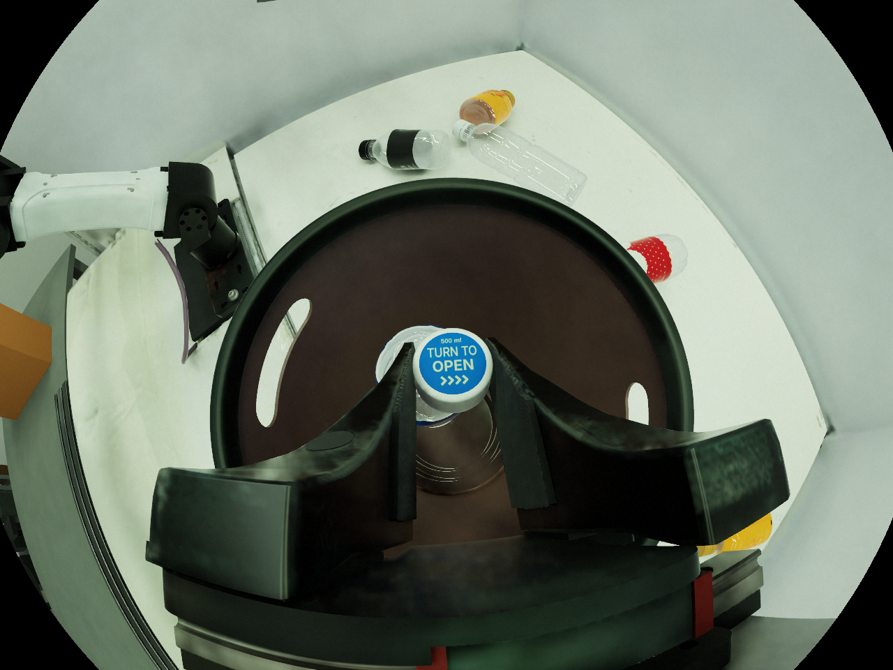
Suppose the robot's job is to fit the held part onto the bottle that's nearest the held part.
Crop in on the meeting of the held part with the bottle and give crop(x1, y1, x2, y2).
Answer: crop(350, 280, 550, 480)
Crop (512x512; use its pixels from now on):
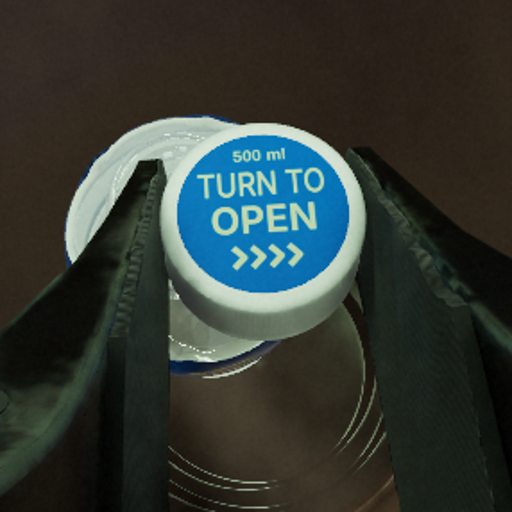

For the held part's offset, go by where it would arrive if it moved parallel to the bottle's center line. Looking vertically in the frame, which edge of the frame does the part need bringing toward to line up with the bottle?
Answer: The top edge

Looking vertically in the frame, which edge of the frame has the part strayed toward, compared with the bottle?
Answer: The bottom edge

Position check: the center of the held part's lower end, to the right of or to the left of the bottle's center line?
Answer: right

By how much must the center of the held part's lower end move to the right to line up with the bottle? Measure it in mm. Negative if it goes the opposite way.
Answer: -14.5

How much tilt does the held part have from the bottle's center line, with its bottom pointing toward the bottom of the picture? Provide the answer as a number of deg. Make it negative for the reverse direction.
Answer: +11

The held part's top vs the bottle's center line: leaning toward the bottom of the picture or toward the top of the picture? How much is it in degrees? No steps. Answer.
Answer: up, 11 degrees

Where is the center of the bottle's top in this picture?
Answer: x=178, y=196

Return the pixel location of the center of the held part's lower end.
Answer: x=262, y=246

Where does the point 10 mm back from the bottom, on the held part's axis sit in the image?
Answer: x=262, y=223

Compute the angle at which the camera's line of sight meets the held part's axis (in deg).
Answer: 20 degrees

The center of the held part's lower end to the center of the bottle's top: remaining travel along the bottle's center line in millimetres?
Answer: Can't tell exactly from nearly end-on: about 9 to 25 mm. A side view would settle it.

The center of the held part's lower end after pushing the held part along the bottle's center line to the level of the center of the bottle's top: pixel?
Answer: x=259, y=260
